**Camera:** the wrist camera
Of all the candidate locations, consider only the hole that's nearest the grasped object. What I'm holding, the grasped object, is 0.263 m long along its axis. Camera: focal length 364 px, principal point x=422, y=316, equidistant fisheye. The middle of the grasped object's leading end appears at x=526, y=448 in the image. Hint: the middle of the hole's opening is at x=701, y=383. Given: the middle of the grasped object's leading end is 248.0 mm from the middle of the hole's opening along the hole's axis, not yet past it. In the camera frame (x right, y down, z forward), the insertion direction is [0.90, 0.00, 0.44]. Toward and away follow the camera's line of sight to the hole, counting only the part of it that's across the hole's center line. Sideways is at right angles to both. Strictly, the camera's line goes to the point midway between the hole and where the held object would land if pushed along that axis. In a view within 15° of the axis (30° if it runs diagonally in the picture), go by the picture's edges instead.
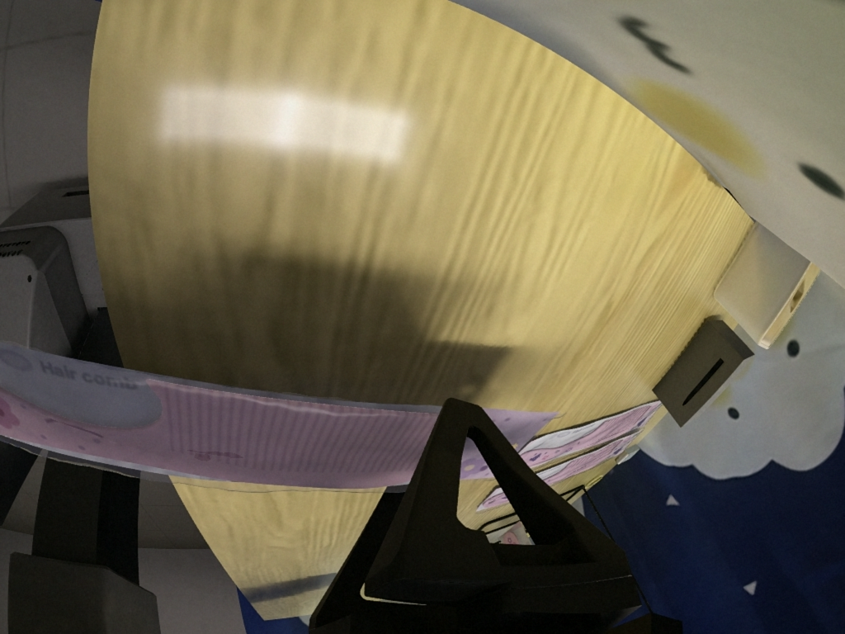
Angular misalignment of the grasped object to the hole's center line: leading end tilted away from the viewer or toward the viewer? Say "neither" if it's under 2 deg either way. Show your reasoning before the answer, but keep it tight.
Leading end at x=526, y=448
50 mm back along its center line: x=445, y=454
If it were straight, that would be at x=441, y=469
The difference has a component of 5.9 px toward the viewer
At about 1.05 px/mm, that's 5.9 / 1.05 = 5.6 mm
Its tail end leans asin(5.6 / 50) = 6° that way, so its leading end points away from the viewer
So: Away
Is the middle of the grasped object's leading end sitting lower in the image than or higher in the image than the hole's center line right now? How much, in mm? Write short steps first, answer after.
Leading end at x=526, y=448, hole at x=701, y=383
Gap along the axis ≈ 248.0 mm
Pushed straight in, it lands at x=702, y=383
Its miss has a component of 0.3 px toward the bottom of the picture
Scale that way ≈ 0.98 px/mm
Offset = 0.3 / 0.98 = 0.3 mm
So: Lower, 0.3 mm
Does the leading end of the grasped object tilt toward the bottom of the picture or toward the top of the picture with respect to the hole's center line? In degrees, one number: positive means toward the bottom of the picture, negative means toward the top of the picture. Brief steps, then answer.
Leading end at x=526, y=448
50 mm back along its center line: x=445, y=454
If it were straight, that would be at x=441, y=469
The difference has a component of 13.4 px toward the top of the picture
At about 2.25 px/mm, that's 13.4 / 2.25 = 6.0 mm
Its tail end leans asin(6.0 / 50) = 7° that way, so its leading end points toward the bottom of the picture
So: 7
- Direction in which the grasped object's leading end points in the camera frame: [0.87, 0.15, 0.48]
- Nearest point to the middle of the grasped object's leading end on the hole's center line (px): x=526, y=447
